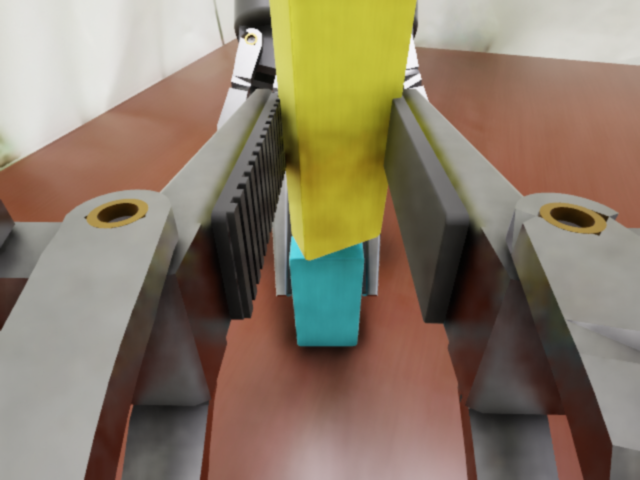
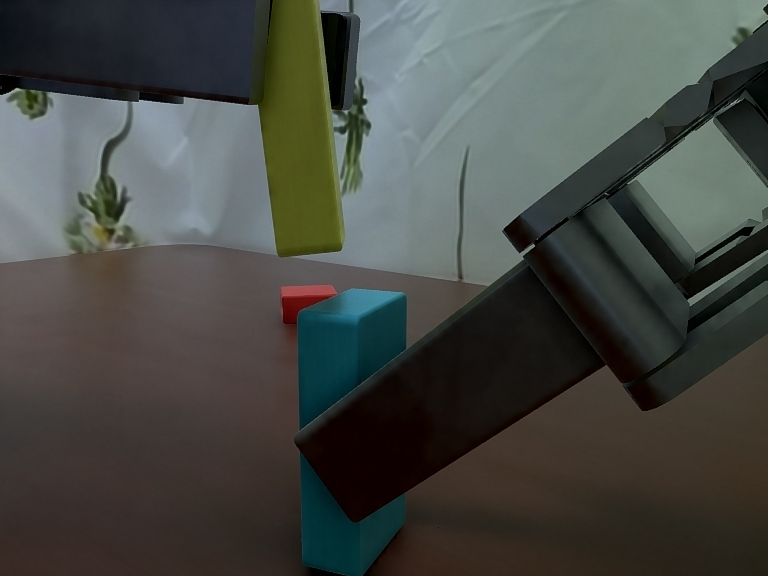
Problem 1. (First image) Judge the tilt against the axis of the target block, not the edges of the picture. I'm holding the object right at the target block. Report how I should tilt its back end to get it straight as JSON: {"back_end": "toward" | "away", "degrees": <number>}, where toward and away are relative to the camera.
{"back_end": "away", "degrees": 6}
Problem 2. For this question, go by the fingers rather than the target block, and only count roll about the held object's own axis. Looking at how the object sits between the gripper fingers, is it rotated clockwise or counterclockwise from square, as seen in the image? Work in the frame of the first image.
Counterclockwise
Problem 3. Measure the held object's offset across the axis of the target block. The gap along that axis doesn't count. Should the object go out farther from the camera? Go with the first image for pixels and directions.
Yes
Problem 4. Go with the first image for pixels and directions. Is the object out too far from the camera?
No
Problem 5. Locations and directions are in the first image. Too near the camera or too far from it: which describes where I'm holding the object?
Too near the camera.
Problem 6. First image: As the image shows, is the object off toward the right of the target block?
Yes
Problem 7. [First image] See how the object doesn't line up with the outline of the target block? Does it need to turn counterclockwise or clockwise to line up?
clockwise
